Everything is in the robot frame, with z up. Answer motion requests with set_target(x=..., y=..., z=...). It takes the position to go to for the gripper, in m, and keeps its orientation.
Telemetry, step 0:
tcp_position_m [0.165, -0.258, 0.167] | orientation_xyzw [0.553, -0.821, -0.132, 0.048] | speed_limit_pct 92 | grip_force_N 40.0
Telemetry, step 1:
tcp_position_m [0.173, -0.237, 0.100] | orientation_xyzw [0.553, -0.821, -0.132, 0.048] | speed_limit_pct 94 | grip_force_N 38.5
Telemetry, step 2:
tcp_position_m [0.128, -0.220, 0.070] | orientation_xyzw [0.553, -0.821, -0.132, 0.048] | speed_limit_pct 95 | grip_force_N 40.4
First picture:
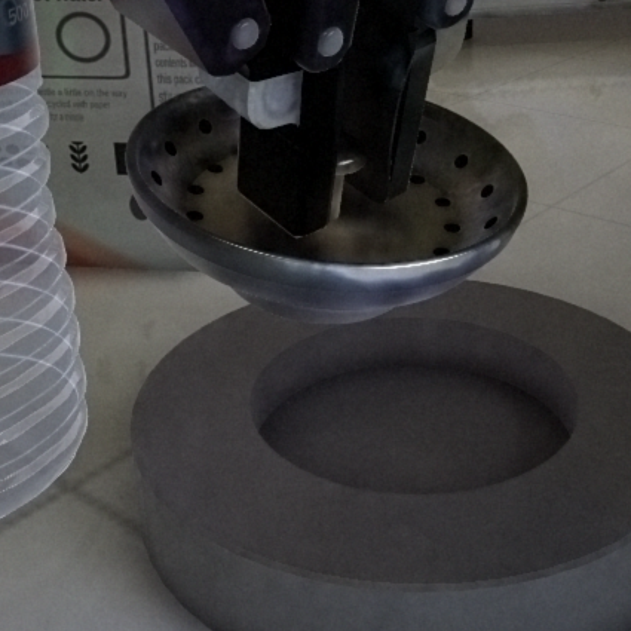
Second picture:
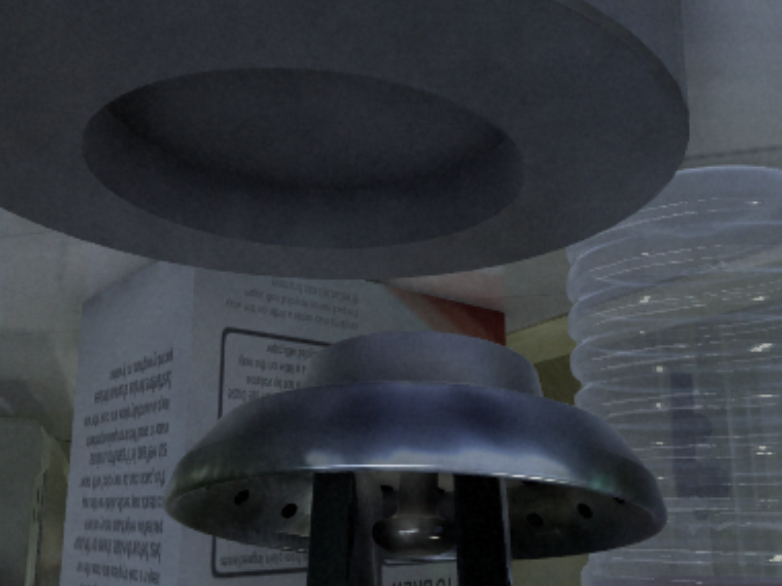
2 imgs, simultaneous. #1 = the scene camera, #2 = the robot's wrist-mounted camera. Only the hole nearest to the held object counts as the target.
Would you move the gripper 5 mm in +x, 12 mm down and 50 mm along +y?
set_target(x=0.133, y=-0.170, z=0.058)
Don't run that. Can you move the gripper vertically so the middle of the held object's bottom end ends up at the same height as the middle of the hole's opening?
set_target(x=0.128, y=-0.220, z=0.038)
